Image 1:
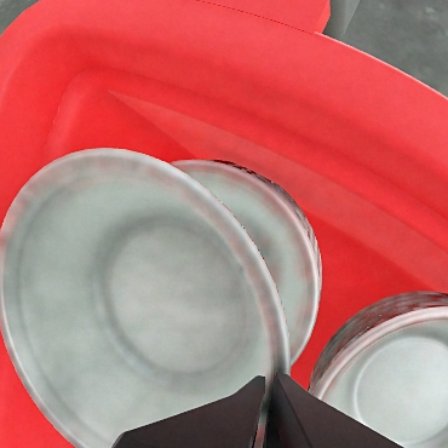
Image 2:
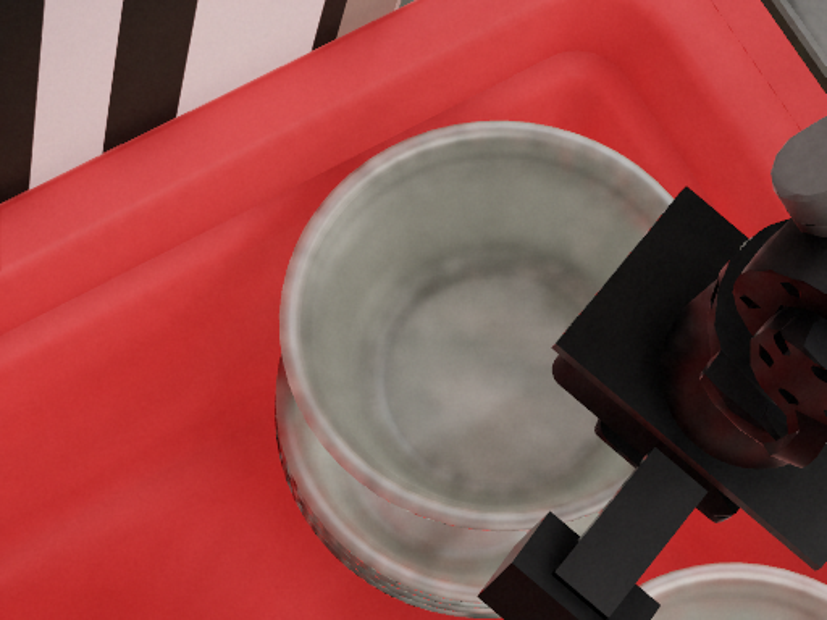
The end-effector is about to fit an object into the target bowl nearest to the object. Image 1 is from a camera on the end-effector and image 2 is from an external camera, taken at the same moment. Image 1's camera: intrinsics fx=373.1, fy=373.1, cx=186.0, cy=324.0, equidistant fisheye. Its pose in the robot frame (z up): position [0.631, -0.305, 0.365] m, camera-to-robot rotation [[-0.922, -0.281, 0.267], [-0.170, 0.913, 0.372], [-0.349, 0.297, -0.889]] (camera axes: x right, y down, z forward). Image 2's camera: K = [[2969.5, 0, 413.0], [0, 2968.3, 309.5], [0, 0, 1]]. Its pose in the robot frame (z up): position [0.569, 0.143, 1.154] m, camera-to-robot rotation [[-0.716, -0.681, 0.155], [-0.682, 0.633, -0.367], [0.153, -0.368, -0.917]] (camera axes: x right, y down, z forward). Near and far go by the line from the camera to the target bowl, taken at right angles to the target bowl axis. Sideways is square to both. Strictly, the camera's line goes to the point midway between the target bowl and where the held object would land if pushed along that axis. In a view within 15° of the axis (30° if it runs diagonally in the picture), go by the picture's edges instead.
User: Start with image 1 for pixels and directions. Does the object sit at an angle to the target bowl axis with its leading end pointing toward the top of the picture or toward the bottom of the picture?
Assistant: up

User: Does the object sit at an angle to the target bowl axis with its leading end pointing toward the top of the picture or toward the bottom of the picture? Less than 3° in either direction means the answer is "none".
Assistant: up

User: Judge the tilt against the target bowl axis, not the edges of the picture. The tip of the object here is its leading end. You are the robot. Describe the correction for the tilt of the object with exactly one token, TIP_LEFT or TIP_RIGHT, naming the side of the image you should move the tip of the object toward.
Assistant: TIP_LEFT

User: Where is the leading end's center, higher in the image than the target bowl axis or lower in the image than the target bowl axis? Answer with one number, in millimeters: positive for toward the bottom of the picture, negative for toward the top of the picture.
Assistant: 0

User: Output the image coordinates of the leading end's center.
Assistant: x=171, y=302

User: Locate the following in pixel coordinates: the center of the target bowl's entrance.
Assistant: x=188, y=290

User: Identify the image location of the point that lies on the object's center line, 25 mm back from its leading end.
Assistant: x=143, y=318

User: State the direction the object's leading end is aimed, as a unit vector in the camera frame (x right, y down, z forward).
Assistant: [0.47, -0.35, 0.81]

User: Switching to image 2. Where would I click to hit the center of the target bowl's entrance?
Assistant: x=480, y=404

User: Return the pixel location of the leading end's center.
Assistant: x=496, y=378

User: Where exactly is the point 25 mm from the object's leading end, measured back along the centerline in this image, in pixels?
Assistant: x=498, y=352

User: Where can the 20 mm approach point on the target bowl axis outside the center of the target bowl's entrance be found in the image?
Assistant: x=489, y=385

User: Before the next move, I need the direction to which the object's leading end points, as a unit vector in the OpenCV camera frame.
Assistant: [0.00, 0.39, 0.92]

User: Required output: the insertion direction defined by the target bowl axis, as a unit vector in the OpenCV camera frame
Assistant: [-0.15, 0.37, 0.92]

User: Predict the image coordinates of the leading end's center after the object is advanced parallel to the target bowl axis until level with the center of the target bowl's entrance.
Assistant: x=482, y=405

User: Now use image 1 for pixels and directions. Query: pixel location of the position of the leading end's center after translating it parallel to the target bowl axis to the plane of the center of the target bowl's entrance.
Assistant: x=189, y=290
